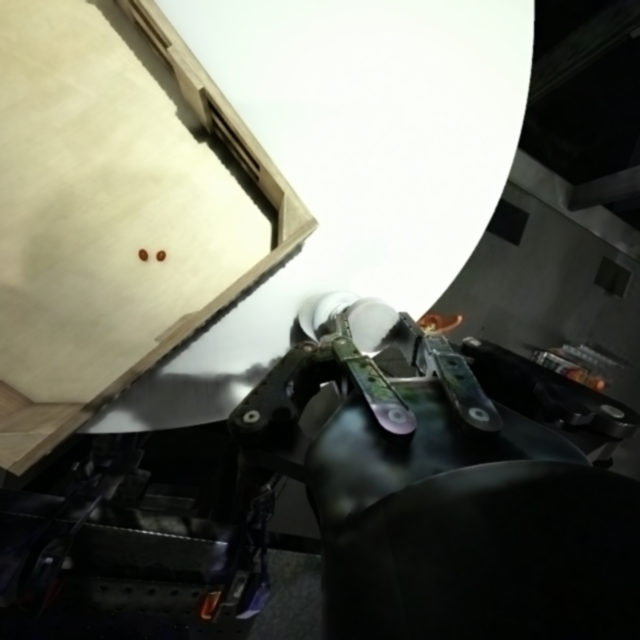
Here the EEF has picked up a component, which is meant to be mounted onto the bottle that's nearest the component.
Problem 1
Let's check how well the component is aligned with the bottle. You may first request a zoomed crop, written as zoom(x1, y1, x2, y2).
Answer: zoom(320, 270, 420, 370)
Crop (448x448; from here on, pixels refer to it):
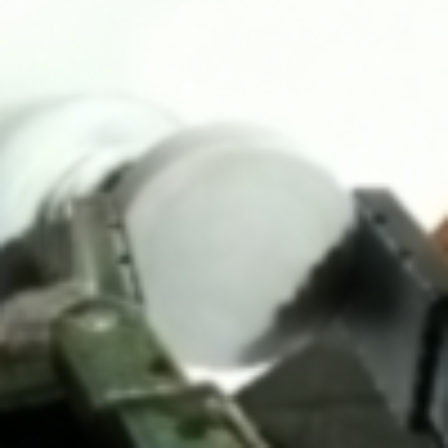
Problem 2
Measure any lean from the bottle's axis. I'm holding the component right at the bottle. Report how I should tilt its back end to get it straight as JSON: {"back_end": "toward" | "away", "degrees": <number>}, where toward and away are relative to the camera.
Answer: {"back_end": "away", "degrees": 10}
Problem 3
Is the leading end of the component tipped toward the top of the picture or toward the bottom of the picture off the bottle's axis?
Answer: Up
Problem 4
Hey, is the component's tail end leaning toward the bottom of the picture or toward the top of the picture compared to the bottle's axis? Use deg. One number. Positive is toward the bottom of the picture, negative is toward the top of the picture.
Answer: 21
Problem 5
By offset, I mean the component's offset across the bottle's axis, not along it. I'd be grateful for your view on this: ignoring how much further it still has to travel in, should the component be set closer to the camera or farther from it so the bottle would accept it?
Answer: closer
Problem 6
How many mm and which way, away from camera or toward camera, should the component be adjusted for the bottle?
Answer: 4.7 mm toward the camera.
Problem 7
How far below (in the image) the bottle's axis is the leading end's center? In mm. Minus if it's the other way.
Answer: -5.7
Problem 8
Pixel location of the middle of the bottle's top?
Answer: (160, 252)
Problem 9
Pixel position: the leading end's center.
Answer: (221, 234)
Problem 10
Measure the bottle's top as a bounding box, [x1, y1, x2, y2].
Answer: [67, 153, 248, 349]
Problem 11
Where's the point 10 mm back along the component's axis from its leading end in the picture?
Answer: (235, 261)
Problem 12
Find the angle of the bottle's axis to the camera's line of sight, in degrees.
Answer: 26
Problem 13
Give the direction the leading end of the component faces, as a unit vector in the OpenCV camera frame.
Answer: [-0.01, -0.41, 0.91]
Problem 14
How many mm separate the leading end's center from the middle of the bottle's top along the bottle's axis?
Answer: 10.5 mm
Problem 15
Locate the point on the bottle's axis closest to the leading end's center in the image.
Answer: (187, 261)
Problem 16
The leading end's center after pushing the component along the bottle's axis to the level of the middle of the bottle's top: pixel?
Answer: (193, 227)
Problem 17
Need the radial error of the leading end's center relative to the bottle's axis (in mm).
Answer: 7.4
